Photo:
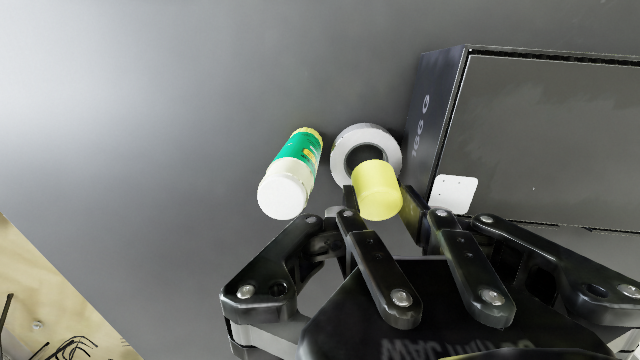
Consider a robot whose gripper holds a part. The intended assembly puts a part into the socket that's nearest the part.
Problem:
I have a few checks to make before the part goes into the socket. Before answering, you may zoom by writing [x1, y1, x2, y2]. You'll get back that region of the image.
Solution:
[300, 100, 420, 220]
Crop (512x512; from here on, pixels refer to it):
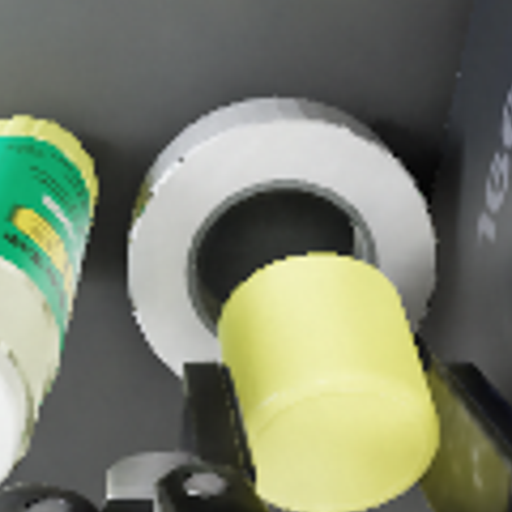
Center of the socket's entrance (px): [281, 272]
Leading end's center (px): [309, 327]
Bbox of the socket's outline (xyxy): [195, 189, 368, 350]
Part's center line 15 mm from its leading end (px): [322, 387]
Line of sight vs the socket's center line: 20°
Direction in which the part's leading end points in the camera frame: [0.02, -0.65, 0.76]
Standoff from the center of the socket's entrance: 30.2 mm
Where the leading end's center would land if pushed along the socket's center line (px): [290, 268]
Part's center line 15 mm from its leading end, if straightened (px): [321, 363]
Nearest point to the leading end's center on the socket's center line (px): [298, 331]

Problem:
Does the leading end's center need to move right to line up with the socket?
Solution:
No

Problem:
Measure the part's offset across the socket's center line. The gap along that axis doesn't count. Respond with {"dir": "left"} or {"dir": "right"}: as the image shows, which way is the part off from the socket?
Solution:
{"dir": "right"}

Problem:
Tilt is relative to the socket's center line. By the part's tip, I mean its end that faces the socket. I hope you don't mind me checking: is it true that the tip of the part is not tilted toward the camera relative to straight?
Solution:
No
